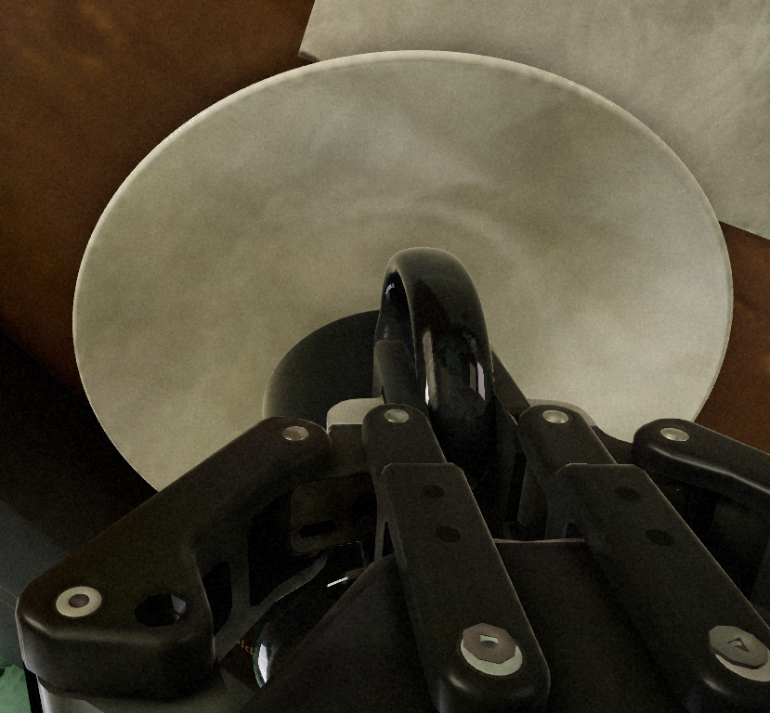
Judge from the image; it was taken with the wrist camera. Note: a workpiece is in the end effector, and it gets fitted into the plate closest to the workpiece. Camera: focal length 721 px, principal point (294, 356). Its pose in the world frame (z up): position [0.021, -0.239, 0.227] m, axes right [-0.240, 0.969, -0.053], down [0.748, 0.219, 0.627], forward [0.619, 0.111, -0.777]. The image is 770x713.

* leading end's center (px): (385, 408)
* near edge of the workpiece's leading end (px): (378, 306)
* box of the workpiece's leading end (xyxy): [263, 306, 510, 490]
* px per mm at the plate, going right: 2.9
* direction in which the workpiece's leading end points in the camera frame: [0.00, -0.61, 0.79]
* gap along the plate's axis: 13.1 mm
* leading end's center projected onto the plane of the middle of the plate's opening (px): (384, 382)
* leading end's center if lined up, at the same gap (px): (387, 406)
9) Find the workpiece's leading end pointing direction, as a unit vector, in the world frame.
[0.03, -0.05, -1.00]
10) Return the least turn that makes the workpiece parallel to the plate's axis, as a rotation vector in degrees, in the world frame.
[3, 2, 0]
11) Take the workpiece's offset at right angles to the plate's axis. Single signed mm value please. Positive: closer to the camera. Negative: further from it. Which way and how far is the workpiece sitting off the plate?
-0.7
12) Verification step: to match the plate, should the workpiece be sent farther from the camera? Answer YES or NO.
NO
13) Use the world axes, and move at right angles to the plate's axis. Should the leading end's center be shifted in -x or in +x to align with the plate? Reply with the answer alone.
-x
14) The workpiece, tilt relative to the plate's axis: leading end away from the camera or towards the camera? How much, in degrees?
away, 1°
